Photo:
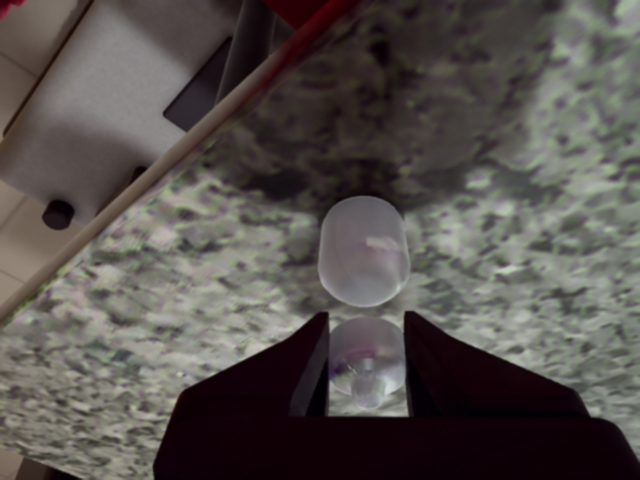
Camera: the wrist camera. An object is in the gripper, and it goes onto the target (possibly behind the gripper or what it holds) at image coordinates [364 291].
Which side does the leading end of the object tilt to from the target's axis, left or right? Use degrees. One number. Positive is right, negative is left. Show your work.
Leading end at (366, 339)
20 mm back along its center line: (368, 399)
If it were straight, that would be at (368, 400)
The difference has a component of 0.2 px right
At about 3.72 px/mm, that's 0.2 / 3.72 = 0.1 mm
Its tail end leans asin(0.1 / 20) = 0° that way
Answer: 0
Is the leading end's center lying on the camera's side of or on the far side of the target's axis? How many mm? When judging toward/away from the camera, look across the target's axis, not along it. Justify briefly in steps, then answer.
Leading end at (366, 339), target at (364, 291)
Gap along the axis ≈ 17.2 mm
Pushed straight on, it lands at (364, 294)
Its miss has a component of 3.5 px away from the camera
Scale that way ≈ 2.09 px/mm
Offset = 3.5 / 2.09 = 1.7 mm
Answer: 1.7 mm to the far side
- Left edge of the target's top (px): (337, 292)
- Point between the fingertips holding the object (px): (366, 330)
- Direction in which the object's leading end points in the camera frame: [0.03, -0.69, 0.72]
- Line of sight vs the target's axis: 49 deg
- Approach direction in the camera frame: [0.03, -0.70, 0.71]
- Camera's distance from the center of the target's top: 19.1 cm
